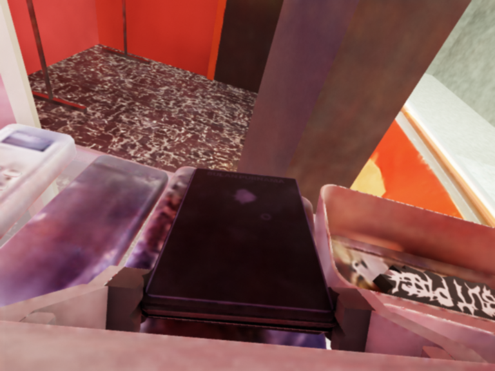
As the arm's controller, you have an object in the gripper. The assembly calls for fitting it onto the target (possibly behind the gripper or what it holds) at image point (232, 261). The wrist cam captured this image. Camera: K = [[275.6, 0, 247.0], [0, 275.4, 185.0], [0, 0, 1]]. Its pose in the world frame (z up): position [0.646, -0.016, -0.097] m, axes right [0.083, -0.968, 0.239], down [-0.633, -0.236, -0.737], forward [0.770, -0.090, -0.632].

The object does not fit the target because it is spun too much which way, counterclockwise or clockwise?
counterclockwise
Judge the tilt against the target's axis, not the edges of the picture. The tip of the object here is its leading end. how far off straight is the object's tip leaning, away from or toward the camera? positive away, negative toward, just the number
-9°
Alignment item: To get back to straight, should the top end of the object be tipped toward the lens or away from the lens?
The top end should be tipped 9° toward the lens.
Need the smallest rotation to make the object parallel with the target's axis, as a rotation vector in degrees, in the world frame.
[8, -10, 0]
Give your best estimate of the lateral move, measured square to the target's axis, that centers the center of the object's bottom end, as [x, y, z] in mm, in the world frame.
[0.5, -0.4, 0.0]
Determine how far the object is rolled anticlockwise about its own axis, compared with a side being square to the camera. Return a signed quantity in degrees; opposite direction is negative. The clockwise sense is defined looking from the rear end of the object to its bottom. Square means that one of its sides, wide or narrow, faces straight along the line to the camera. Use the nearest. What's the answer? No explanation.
3
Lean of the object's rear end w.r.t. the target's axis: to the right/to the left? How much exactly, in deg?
left, 10°
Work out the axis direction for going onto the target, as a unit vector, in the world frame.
[0.00, 0.00, -1.00]
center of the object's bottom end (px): (241, 235)
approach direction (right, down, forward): [-0.24, 0.74, 0.63]
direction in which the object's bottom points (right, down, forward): [-0.11, 0.86, 0.49]
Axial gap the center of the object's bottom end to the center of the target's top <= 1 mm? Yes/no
no
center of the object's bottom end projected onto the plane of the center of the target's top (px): (231, 261)
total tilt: 13°
